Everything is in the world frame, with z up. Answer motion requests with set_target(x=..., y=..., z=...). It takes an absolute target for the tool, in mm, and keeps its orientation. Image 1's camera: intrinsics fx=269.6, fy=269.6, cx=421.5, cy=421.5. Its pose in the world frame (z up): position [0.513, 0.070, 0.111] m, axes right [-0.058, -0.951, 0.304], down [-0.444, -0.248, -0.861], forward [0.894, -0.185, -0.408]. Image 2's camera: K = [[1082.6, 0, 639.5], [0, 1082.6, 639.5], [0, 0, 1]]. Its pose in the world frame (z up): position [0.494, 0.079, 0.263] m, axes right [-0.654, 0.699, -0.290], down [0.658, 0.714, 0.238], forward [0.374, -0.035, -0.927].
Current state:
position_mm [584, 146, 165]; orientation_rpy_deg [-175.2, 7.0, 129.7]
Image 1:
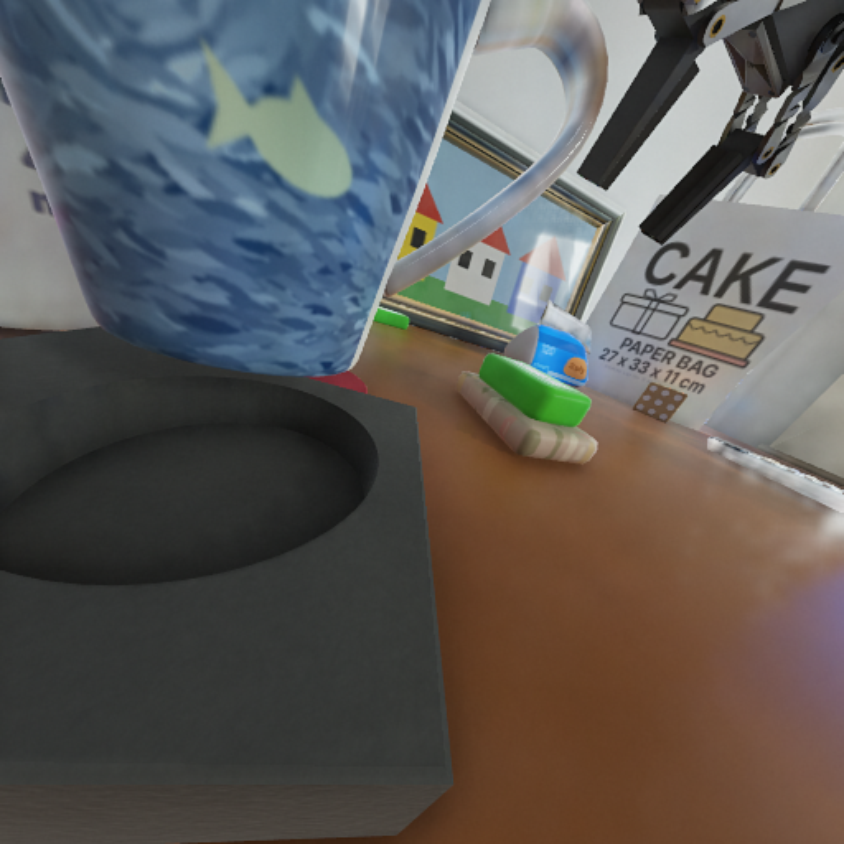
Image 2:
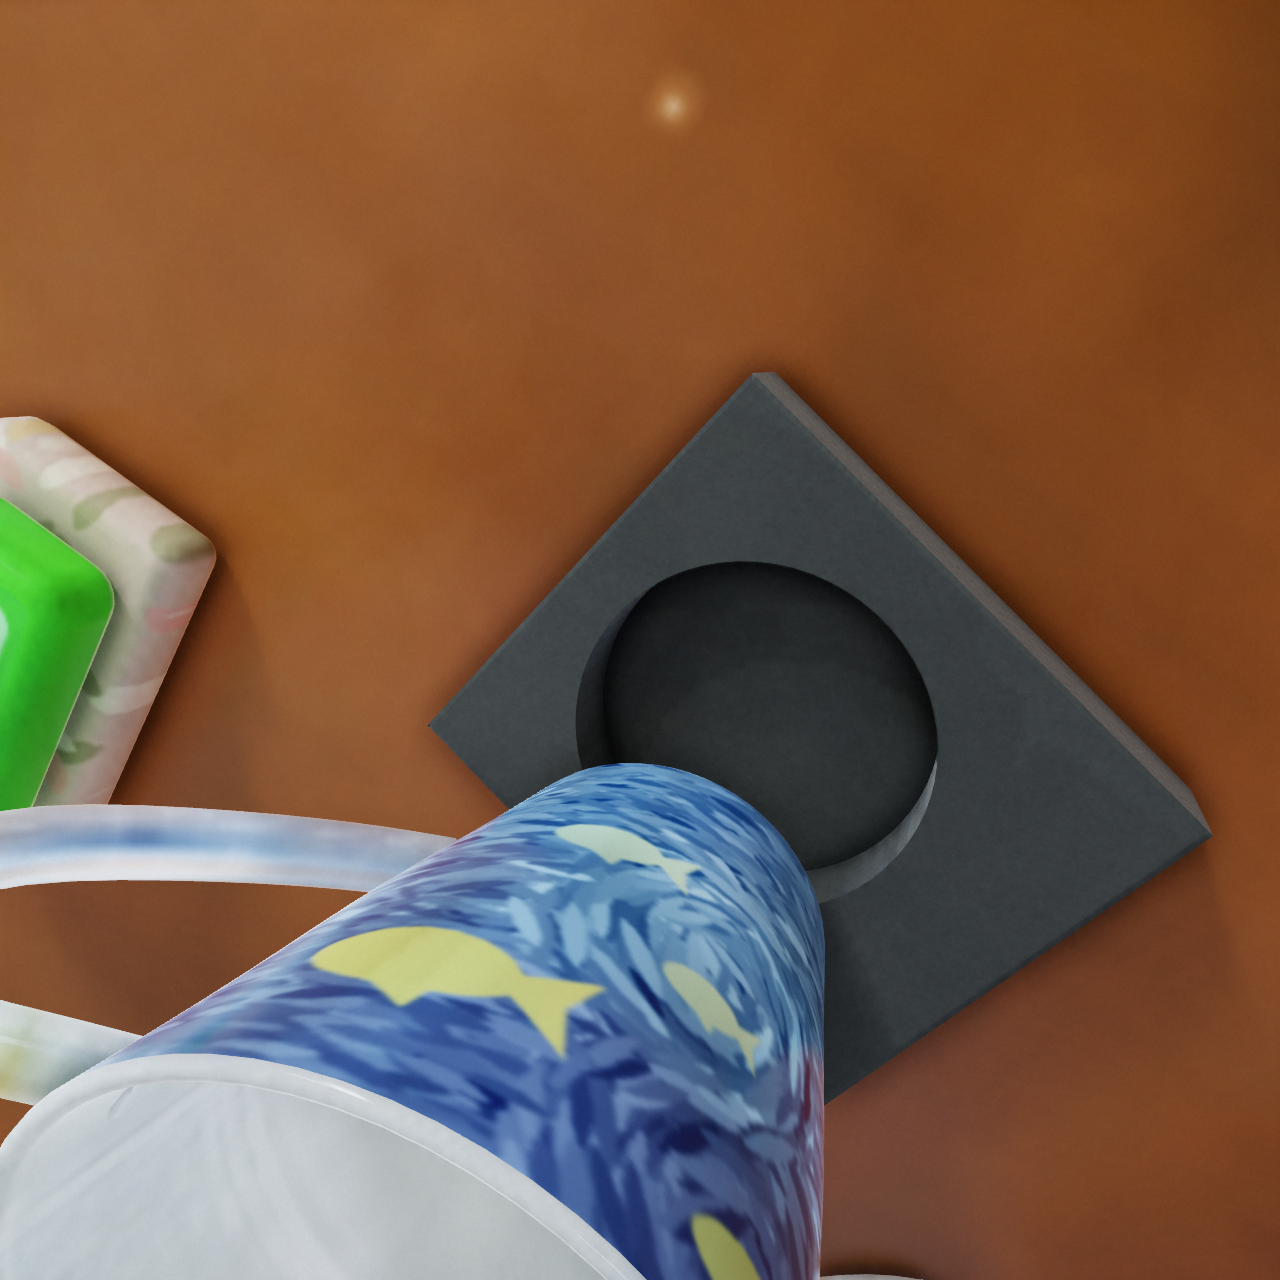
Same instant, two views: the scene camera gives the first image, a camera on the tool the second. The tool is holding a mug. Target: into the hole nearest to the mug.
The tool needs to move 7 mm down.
set_target(x=584, y=146, z=158)

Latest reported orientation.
[-175.2, 7.0, 129.7]

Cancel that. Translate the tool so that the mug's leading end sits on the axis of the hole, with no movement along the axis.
set_target(x=551, y=135, z=165)
